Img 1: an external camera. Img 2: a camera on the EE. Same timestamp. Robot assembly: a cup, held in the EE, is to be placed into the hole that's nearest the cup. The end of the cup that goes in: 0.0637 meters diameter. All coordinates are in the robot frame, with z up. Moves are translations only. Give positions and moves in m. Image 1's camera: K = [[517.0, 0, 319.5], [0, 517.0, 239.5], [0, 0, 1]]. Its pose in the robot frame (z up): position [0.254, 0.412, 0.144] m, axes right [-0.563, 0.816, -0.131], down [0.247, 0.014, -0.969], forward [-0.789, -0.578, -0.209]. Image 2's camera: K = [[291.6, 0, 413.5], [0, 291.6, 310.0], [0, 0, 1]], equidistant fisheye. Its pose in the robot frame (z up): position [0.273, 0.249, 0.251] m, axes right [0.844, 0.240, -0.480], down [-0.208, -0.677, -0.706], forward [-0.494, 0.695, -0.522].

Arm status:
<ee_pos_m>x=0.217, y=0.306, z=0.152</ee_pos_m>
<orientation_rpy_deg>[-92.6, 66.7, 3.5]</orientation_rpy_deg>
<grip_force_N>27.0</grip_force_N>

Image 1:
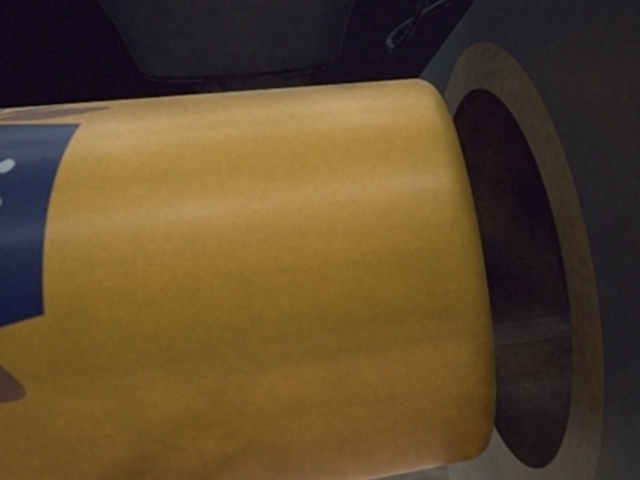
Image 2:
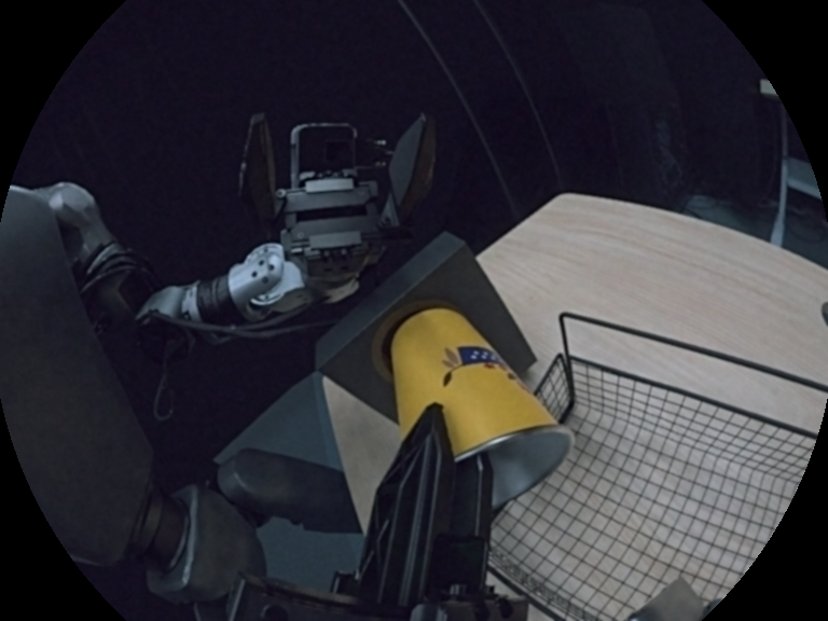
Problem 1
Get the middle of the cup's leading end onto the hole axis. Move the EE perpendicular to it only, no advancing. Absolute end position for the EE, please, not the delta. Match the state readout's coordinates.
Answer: x=0.211, y=0.302, z=0.147
